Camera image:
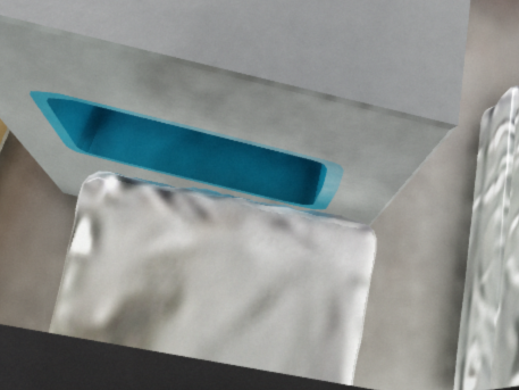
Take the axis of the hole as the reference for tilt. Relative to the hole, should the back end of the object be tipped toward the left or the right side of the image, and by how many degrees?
Toward the left side, 5 degrees

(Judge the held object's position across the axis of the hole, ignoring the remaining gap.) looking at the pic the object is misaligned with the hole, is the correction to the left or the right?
to the left

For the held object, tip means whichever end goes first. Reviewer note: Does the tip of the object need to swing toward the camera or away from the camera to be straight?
The tip needs to swing 18° away from the camera.

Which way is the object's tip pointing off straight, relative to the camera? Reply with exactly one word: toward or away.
toward

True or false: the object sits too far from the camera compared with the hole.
False
